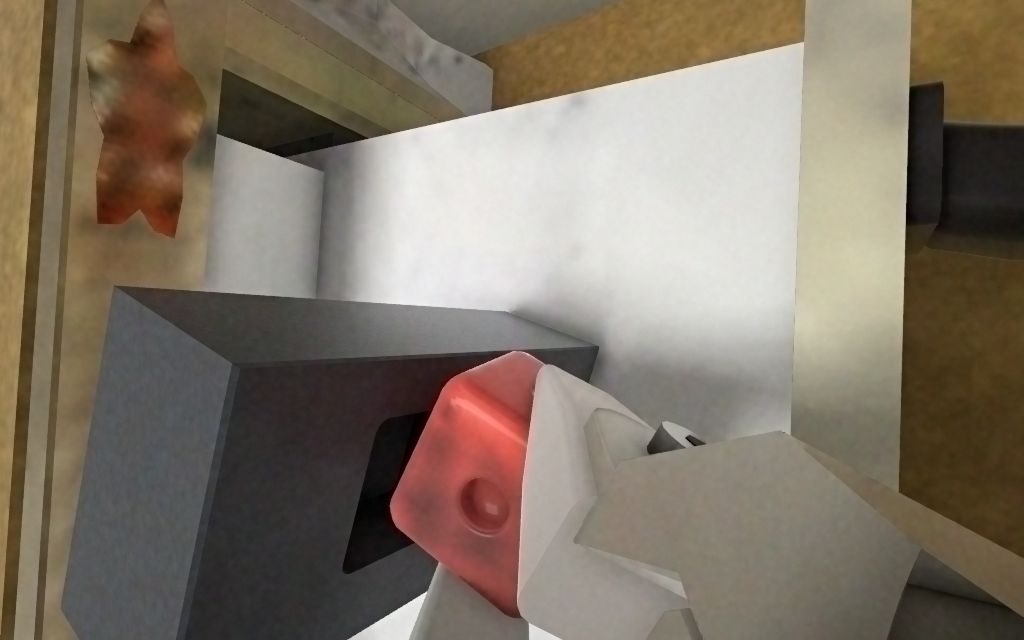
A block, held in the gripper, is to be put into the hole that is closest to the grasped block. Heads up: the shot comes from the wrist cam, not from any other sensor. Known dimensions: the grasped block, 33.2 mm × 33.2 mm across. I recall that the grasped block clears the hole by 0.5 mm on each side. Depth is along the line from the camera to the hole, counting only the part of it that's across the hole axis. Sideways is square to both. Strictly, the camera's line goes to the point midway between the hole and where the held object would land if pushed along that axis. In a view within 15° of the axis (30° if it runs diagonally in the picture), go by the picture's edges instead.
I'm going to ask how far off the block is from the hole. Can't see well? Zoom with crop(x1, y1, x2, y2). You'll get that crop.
crop(180, 40, 780, 640)
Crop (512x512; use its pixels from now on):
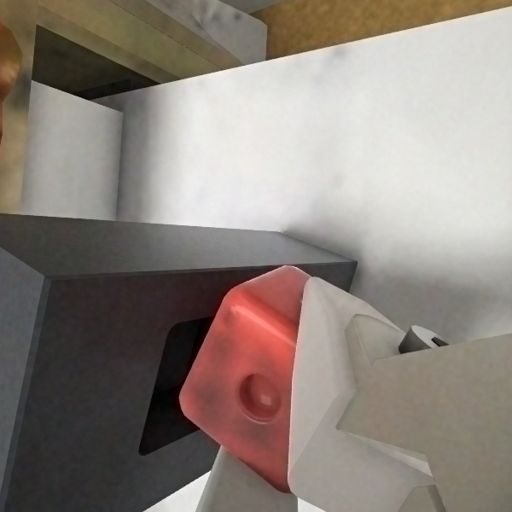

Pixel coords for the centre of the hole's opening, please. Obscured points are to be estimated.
(204, 376)

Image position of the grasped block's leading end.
(233, 326)

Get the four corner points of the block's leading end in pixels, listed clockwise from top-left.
(225, 285), (287, 260), (239, 356), (169, 407)

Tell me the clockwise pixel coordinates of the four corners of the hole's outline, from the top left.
(169, 324), (259, 307), (229, 415), (135, 459)

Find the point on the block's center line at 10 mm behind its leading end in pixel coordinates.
(267, 350)

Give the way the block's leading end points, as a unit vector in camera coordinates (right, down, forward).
[-0.82, -0.50, 0.29]

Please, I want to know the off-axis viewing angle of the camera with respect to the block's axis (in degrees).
74

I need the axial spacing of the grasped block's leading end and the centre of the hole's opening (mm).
6.4

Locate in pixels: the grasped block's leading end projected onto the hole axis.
(222, 387)

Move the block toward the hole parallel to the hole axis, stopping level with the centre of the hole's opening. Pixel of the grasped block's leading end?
(214, 316)

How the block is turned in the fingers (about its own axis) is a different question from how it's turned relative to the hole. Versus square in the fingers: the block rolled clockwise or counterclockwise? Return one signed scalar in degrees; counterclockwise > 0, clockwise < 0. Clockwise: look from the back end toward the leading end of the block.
7

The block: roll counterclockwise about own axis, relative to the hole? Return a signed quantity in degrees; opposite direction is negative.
3

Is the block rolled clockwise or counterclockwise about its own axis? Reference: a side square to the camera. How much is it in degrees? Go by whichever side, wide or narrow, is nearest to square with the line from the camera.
30° counterclockwise

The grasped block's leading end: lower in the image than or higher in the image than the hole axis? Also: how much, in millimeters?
13.9 mm higher

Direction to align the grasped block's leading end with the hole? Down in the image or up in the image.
Down

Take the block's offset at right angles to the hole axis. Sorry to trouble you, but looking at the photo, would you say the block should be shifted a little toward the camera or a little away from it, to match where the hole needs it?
away

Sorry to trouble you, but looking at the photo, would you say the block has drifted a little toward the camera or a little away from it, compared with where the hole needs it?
toward

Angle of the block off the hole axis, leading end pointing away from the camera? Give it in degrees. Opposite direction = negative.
-16

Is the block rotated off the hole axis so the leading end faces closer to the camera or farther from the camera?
Closer

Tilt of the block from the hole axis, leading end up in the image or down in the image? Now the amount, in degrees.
5° up

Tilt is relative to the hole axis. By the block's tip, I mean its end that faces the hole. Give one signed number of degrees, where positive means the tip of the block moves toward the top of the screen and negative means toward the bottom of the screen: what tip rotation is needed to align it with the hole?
-5
